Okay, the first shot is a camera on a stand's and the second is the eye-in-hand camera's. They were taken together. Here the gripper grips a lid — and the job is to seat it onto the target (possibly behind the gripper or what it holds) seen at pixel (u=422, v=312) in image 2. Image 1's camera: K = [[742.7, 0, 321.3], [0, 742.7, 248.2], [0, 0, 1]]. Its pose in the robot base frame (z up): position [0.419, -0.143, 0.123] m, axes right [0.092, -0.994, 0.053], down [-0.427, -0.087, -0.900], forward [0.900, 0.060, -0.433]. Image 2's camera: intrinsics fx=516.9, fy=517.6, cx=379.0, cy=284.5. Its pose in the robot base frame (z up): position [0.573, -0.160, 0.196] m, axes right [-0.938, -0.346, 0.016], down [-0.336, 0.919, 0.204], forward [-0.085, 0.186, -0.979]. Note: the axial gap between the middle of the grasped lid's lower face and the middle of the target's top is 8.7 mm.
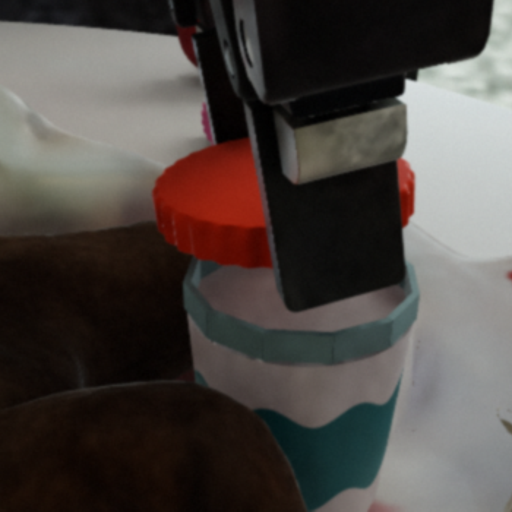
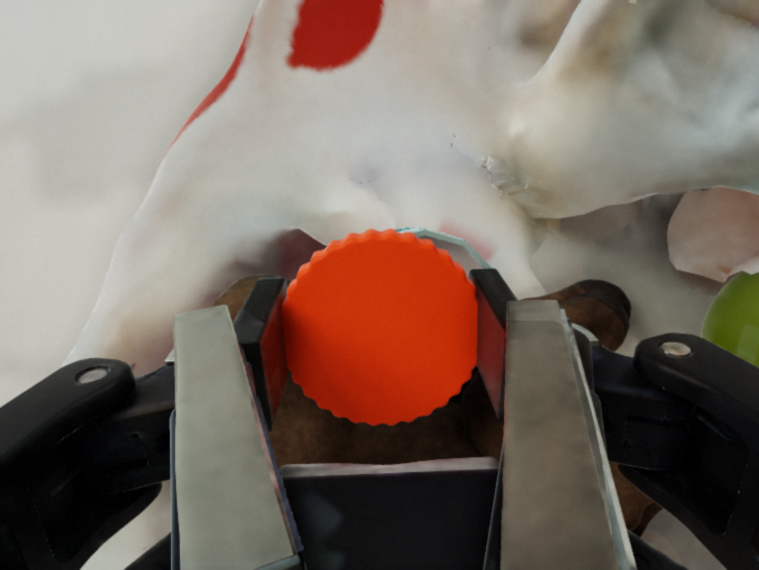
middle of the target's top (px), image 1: (302, 273)
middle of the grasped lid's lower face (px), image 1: (286, 209)
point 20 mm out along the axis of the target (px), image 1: (307, 176)
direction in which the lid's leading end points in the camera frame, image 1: [0.04, 0.89, 0.46]
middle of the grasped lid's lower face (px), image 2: (381, 325)
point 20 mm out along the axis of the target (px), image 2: (430, 333)
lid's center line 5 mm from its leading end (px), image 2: (381, 332)
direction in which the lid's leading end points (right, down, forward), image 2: [-0.02, -0.30, 0.95]
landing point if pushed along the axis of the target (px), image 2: (380, 316)
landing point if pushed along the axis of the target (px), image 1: (284, 247)

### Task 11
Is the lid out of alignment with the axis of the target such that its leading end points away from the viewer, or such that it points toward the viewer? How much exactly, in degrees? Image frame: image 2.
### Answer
toward, 6°

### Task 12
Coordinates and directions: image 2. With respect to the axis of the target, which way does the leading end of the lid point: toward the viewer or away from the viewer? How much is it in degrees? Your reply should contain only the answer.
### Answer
toward, 6°
